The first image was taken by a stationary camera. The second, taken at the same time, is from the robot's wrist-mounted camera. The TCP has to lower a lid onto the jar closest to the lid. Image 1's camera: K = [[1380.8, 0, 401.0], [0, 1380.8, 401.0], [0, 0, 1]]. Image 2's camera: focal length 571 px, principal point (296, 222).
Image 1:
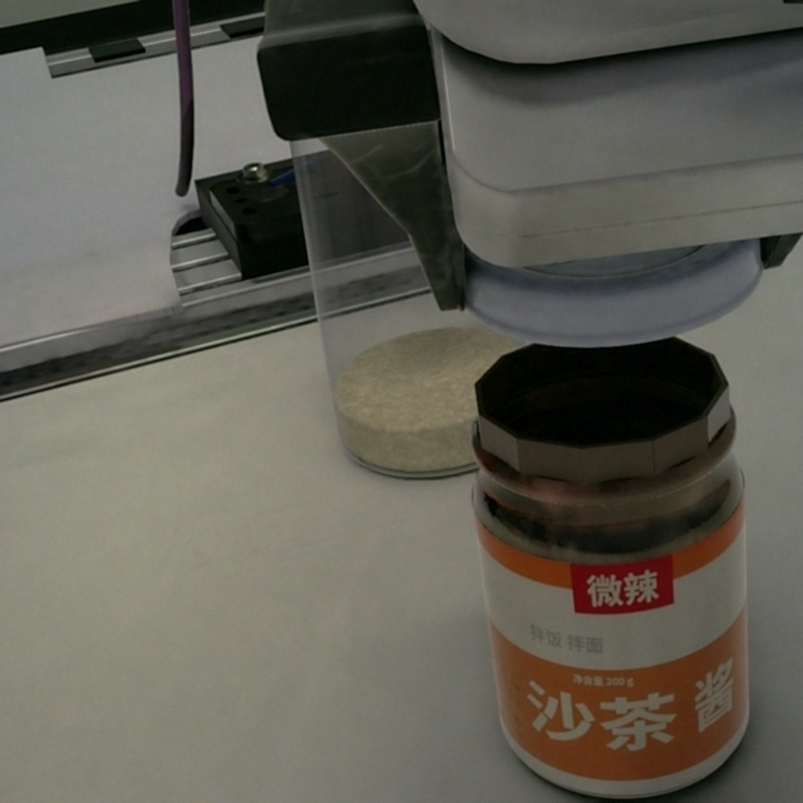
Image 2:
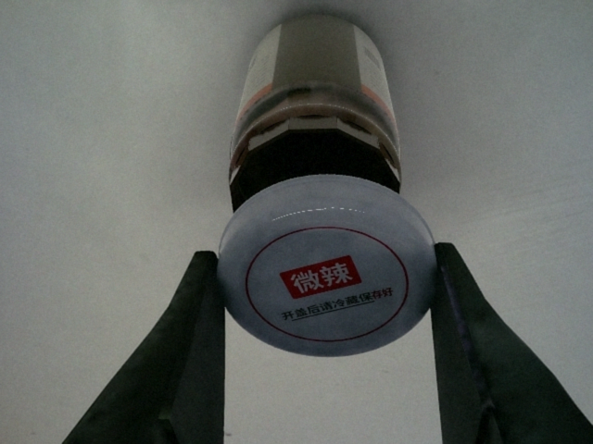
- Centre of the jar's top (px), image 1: (598, 383)
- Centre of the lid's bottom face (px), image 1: (608, 277)
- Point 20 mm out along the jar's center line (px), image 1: (592, 301)
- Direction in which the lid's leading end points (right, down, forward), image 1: [0.14, 0.86, 0.49]
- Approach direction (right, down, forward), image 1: [0.13, 0.87, 0.47]
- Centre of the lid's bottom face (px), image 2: (326, 262)
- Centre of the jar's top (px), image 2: (314, 203)
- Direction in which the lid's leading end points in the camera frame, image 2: [0.04, -0.63, 0.78]
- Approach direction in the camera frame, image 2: [0.03, -0.61, 0.79]
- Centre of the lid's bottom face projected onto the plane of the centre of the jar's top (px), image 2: (325, 209)
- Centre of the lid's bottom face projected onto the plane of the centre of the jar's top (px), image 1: (615, 386)
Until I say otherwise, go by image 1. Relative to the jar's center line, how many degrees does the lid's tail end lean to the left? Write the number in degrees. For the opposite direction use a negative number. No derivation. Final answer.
+1
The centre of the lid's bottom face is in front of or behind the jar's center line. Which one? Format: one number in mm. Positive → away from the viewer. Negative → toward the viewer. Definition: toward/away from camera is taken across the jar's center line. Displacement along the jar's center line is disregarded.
-2.1
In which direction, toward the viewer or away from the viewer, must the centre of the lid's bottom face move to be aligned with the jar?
Away
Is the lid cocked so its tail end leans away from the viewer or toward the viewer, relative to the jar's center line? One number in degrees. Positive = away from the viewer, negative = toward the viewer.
-1
